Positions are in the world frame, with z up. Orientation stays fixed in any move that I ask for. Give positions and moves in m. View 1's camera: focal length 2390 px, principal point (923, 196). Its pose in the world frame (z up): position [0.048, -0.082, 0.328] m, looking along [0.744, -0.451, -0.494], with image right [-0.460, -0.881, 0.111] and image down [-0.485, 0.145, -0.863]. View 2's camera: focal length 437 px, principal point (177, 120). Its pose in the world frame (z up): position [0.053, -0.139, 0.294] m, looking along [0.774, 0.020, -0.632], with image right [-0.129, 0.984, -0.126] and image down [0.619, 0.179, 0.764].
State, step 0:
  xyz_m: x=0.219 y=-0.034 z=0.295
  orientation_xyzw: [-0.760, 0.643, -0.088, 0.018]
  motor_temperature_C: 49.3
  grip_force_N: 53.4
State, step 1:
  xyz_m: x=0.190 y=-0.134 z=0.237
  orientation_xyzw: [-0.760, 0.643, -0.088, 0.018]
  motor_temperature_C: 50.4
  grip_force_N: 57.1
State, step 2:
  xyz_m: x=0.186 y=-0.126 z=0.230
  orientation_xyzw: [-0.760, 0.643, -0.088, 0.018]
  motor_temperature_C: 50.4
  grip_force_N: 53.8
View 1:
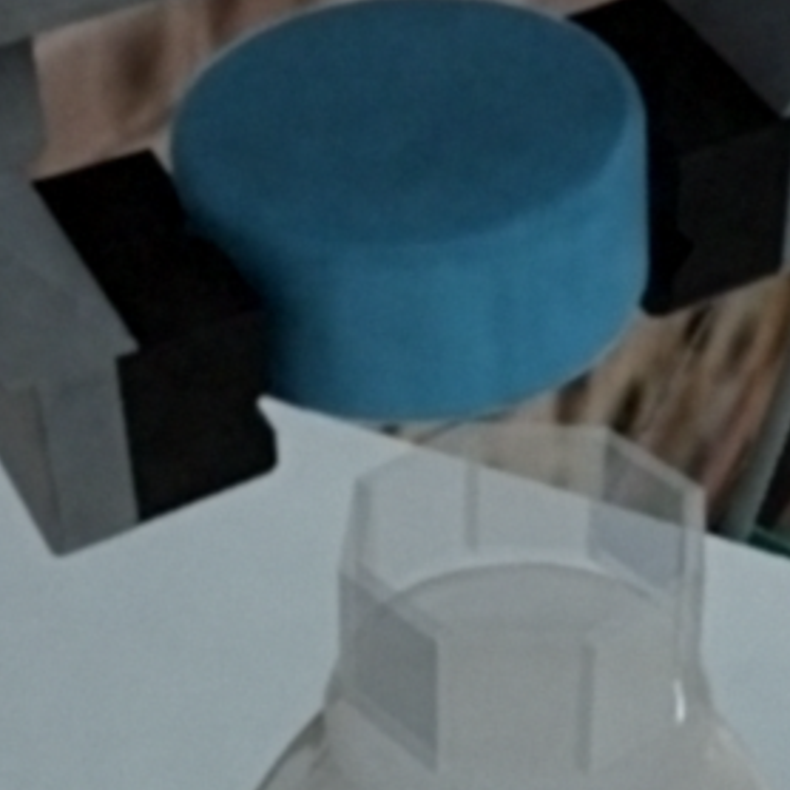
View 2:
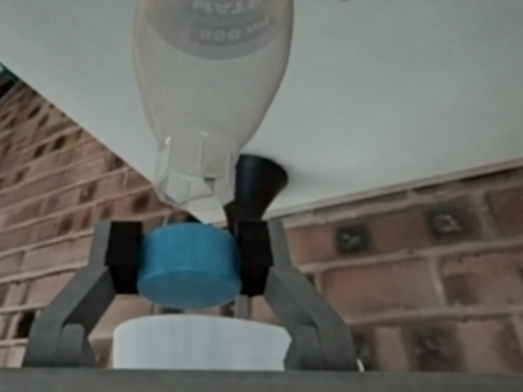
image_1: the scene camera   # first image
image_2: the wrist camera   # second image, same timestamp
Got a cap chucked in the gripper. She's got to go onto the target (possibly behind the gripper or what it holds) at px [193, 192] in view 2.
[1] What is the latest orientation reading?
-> [-0.760, 0.643, -0.088, 0.018]
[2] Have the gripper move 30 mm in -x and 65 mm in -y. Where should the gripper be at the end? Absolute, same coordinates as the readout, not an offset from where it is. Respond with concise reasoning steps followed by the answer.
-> Now at x=0.186 y=-0.126 z=0.230
Move by x=-0.030 y=-0.065 z=0.000
x: 0.186 - 0.030 = 0.156
y: -0.126 - 0.065 = -0.191
z: 0.230 + 0.000 = 0.230
So: x=0.156 y=-0.191 z=0.230
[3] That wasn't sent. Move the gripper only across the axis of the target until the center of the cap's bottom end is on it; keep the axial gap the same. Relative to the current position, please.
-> x=-0.015 y=-0.002 z=0.000
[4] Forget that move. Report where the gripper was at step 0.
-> x=0.219 y=-0.034 z=0.295
